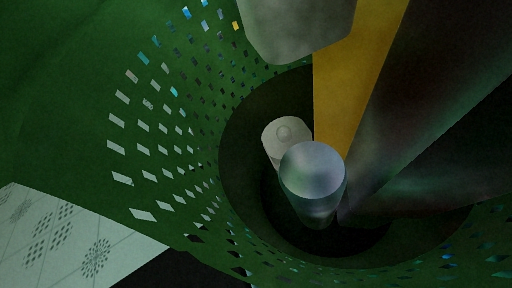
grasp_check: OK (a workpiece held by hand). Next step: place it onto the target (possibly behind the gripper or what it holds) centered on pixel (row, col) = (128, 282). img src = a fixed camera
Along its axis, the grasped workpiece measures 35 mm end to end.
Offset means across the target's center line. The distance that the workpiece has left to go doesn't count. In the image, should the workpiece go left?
Yes
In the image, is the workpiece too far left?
No
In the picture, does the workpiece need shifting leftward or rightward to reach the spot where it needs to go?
It needs shifting leftward.
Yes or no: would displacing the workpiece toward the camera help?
Yes
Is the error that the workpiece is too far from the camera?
Yes
